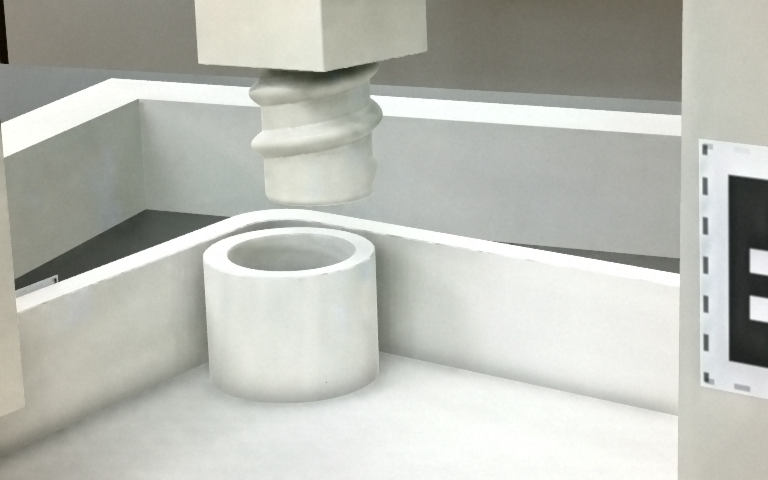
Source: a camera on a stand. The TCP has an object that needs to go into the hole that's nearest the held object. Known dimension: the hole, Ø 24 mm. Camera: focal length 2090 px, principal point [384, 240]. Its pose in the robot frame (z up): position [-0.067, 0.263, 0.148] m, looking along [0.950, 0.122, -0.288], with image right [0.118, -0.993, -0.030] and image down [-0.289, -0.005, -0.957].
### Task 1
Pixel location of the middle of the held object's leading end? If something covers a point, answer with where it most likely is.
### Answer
[320, 196]
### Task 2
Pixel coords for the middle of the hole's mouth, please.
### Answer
[290, 251]
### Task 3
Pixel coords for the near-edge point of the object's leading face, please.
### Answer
[320, 207]
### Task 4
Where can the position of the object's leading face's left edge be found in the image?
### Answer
[265, 199]
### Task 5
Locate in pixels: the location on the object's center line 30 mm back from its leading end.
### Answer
[312, 35]
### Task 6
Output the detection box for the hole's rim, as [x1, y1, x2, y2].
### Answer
[227, 233, 354, 271]
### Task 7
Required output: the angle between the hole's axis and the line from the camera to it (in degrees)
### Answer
73.1°
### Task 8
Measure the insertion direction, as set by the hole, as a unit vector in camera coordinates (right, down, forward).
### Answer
[0.03, 0.96, 0.29]
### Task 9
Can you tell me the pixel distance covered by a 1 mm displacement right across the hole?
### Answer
5.3
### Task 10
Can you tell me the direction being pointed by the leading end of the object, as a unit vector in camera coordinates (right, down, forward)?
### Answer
[0.04, 0.98, 0.21]
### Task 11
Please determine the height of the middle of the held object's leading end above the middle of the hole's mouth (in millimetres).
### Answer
12.6 mm
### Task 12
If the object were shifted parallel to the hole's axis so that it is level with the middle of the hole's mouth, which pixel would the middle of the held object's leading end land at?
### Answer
[322, 261]
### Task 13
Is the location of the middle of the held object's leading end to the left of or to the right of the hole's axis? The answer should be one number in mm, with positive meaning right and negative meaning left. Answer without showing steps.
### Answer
6.0
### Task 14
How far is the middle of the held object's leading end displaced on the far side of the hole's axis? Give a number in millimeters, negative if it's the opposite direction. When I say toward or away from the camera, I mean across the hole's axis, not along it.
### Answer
-7.3
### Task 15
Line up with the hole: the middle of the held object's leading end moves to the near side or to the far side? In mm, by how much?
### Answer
Far side, 7.3 mm
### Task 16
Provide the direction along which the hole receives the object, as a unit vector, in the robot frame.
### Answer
[0.00, 0.00, -1.00]
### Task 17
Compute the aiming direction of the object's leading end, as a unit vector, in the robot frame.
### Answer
[-0.08, -0.02, -1.00]
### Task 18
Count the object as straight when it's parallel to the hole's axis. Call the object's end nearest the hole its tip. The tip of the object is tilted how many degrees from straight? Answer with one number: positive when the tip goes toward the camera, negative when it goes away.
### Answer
+4.8°
